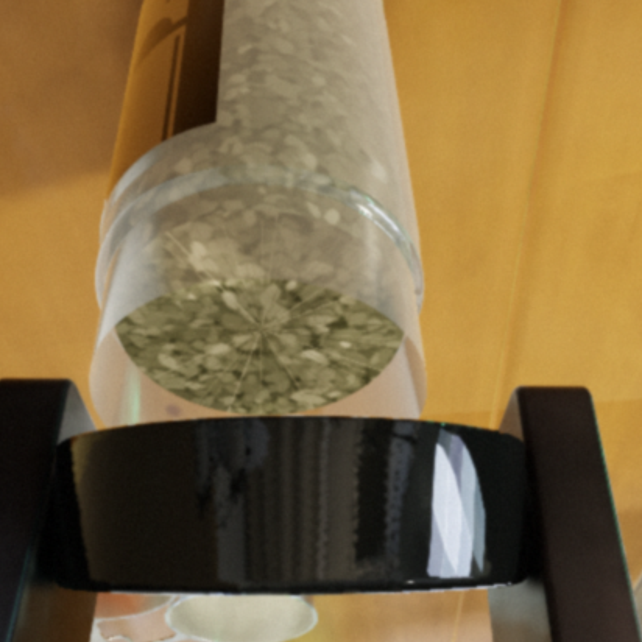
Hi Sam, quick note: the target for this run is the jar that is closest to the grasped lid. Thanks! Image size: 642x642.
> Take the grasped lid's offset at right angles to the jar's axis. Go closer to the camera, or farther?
Farther.
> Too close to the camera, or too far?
Too close.
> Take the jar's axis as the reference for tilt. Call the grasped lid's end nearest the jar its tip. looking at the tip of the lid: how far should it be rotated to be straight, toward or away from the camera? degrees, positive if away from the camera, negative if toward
+27°
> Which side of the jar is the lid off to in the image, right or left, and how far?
Right, 3.5 mm
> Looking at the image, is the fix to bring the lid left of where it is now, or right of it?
The fix is to bring it left.
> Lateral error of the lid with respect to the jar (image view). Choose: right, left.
Right
